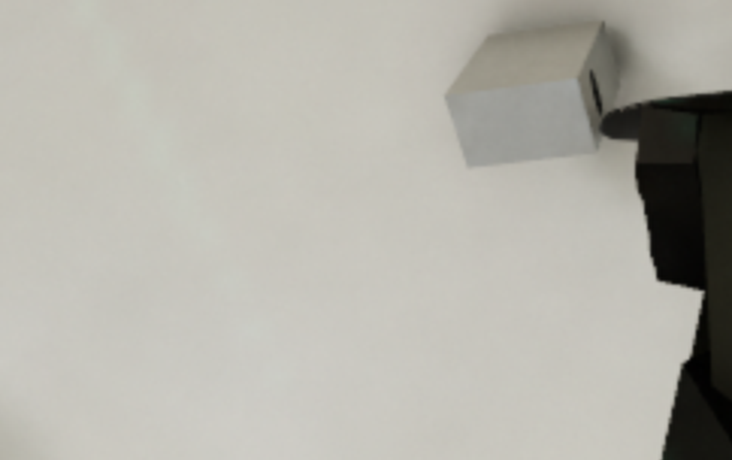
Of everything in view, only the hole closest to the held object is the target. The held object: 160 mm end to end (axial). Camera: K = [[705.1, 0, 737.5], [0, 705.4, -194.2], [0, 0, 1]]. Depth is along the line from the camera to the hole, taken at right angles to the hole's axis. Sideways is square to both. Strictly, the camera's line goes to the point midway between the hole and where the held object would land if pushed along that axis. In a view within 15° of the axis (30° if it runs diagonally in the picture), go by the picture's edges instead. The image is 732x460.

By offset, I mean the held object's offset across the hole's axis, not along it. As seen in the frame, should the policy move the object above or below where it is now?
Above

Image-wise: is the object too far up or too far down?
Too far down
